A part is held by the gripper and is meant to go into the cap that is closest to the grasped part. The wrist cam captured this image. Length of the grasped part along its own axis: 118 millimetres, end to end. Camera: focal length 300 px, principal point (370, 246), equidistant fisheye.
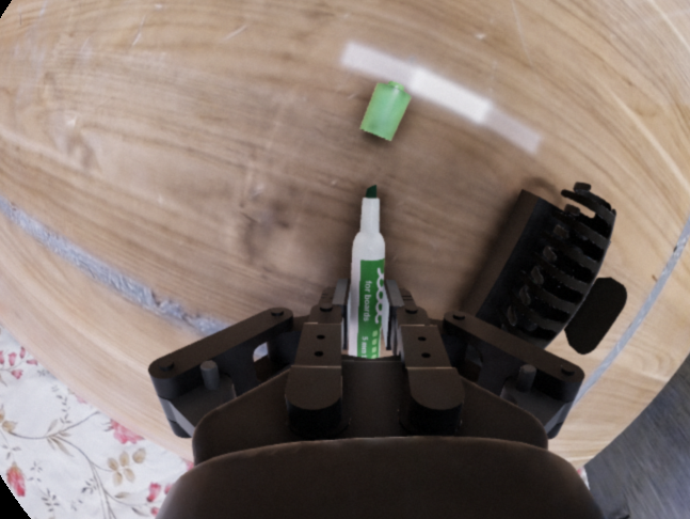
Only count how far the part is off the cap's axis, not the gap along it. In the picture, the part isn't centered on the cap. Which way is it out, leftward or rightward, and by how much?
Rightward, 8.1 mm
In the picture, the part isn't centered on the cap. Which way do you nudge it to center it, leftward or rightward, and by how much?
Leftward, 8.1 mm
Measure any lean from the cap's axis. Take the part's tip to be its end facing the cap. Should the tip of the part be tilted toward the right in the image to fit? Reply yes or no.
yes
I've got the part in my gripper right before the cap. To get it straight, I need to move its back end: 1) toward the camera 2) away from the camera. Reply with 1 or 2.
2
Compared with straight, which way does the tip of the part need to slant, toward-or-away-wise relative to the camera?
Toward the camera
